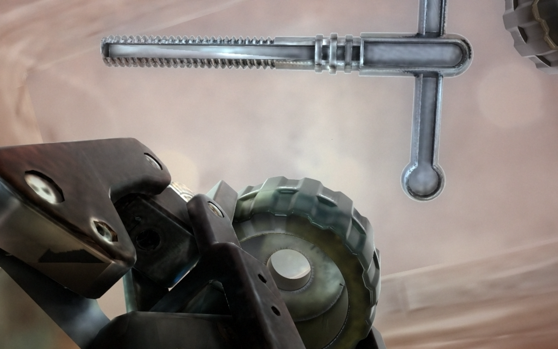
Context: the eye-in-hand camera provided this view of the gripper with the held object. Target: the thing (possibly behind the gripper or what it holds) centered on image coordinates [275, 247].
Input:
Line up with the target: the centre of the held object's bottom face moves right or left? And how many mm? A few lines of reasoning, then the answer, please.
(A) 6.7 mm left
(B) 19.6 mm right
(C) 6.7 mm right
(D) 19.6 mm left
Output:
Leading end at (292, 258), target at (275, 247)
Gap along the axis ≈ 5.8 mm
Pushed straight on, it lands at (293, 252)
Its miss has a component of 18.5 px right
Scale that way ≈ 2.76 px/mm
Offset = 18.5 / 2.76 = 6.7 mm
Answer: A
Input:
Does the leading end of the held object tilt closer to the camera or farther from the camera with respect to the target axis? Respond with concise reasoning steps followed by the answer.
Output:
If it were straight, the held object would be seen about 20° from end-on
It's seen about 25° from end-on
Its back end leans 25 - 20 = 5° farther from the camera, so its leading end points closer to the camera
Answer: Closer
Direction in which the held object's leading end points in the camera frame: [0.16, -0.26, 0.95]
